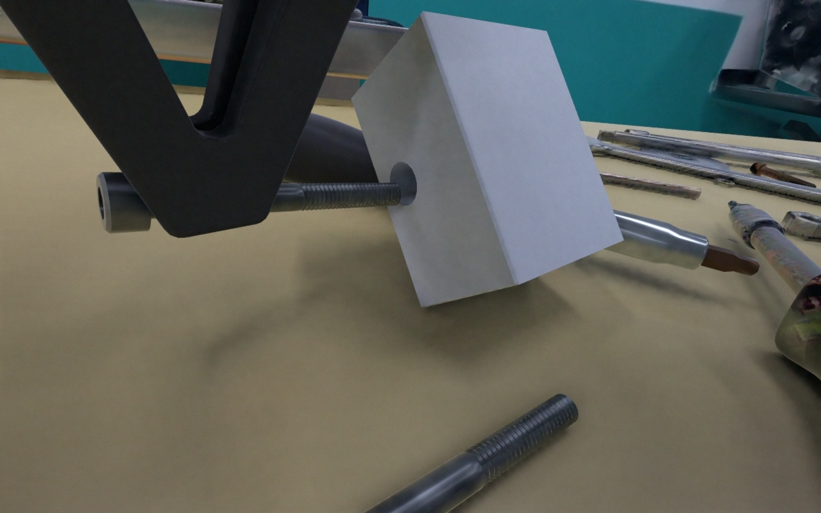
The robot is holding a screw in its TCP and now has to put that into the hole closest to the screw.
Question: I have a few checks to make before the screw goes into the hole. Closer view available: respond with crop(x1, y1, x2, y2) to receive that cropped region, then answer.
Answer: crop(230, 90, 440, 300)
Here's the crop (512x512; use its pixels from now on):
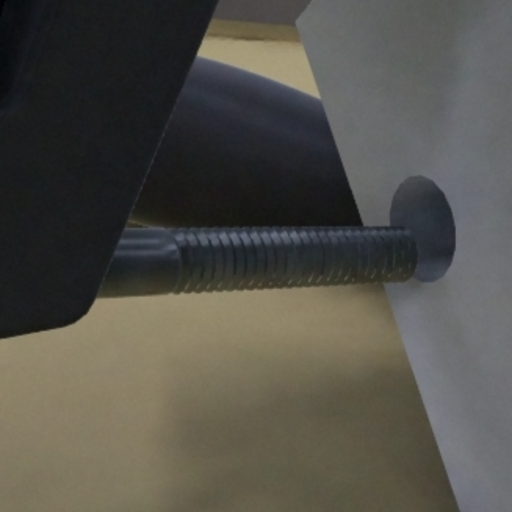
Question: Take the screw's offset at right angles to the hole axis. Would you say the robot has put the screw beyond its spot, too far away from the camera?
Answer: Yes
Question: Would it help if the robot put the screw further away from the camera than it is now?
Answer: No
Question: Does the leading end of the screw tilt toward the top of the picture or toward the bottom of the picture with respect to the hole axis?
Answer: down
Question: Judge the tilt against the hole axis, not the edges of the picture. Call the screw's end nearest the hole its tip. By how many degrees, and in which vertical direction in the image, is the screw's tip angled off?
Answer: 6° down
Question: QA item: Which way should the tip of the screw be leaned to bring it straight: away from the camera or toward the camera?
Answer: The tip should be leaned 3° toward the camera.
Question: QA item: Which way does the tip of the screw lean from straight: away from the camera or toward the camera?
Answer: The tip leans 3° away from the camera.
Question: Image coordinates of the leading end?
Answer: (404, 254)
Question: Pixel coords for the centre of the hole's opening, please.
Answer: (421, 229)
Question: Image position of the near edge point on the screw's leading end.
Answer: (422, 251)
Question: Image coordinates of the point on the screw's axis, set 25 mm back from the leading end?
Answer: (137, 262)
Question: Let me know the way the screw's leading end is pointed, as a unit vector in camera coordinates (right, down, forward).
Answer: [0.75, -0.12, 0.65]
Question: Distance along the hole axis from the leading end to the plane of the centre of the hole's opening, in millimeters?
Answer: 1.3 mm
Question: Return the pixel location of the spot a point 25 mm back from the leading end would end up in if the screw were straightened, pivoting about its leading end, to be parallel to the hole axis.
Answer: (135, 299)
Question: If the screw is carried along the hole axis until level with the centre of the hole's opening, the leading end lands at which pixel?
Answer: (415, 252)
